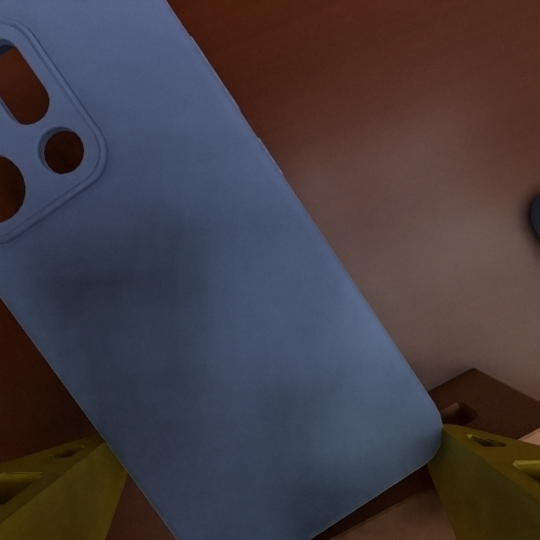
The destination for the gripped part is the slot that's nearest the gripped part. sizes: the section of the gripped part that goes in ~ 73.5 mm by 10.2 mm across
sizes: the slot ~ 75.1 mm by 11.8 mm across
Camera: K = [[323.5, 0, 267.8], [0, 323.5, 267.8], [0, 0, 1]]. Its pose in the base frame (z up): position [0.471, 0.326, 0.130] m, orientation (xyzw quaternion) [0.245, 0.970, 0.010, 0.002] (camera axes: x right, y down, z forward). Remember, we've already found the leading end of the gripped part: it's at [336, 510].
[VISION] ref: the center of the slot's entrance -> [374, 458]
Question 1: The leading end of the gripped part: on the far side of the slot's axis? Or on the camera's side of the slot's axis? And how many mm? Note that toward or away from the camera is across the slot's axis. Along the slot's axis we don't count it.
camera's side, 24.3 mm
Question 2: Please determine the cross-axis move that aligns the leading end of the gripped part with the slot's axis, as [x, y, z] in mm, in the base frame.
[-15.3, 0.0, -25.6]
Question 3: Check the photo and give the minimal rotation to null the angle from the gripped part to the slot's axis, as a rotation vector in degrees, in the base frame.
[2, 0, -6]
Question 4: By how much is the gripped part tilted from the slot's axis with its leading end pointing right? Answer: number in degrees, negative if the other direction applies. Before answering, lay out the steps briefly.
Leading end at [336, 510]
50 mm back along its center line: [228, 356]
If it were straight, that would be at [246, 344]
The difference has a component of 20.2 px left
At about 3.9 px/mm, that's 20.2 / 3.9 = 5.2 mm
Its rear end leans asin(5.2 / 50) = 6° that way, so its leading end points right
=> +6
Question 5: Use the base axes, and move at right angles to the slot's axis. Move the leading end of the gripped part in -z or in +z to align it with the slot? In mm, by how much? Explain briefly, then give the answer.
Move right ≈ 17.2 mm, along [-1.00, 0.00, -0.08]
Move away from the camera ≈ 24.3 mm, along [0.08, 0.00, -1.00]
z: 17.2 × -0.08 + 24.3 × -1.0 = -25.7 mm
=> -z, 25.7 mm
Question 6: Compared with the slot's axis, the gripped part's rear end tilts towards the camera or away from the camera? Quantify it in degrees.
towards, 1 degree
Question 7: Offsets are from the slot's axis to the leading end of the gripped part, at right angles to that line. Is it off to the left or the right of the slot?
left
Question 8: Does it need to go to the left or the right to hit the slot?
right
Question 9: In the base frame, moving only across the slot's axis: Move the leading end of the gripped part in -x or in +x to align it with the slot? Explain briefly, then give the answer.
Move right ≈ 17.2 mm, along [-1.00, 0.00, -0.08]
Move away from the camera ≈ 24.3 mm, along [0.08, 0.00, -1.00]
x: 17.2 × -1.0 + 24.3 × 0.08 = -15.3 mm
=> -x
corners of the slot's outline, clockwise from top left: [277, 497], [460, 400], [482, 415], [278, 523]
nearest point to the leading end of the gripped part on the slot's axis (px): [359, 431]
